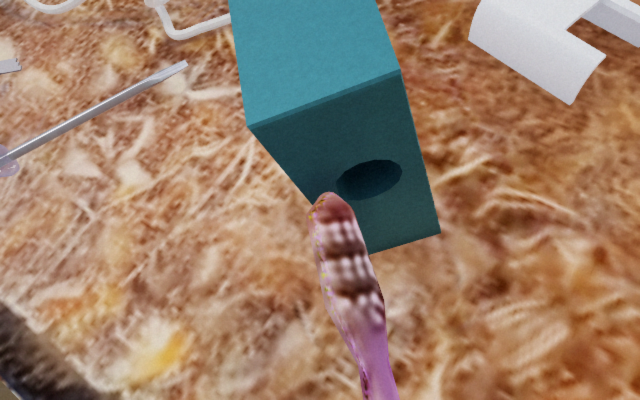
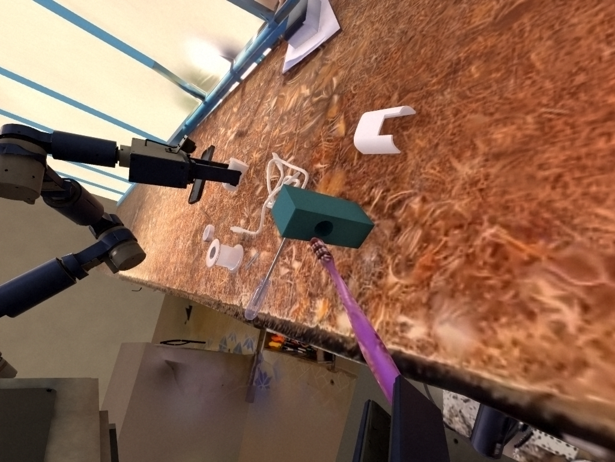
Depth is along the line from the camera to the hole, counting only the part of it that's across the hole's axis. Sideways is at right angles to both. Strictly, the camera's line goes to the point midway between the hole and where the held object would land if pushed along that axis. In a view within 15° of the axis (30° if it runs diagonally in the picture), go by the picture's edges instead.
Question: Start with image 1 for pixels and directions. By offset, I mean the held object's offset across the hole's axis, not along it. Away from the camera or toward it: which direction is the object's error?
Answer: Toward the camera.
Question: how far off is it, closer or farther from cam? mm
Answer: closer, 5.1 mm
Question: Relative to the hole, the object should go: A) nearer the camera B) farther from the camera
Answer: B
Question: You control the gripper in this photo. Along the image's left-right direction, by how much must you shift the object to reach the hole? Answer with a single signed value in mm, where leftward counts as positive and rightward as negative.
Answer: -11.0 mm
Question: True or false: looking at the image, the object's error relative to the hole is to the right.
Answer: False
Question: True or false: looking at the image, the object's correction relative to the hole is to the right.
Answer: True
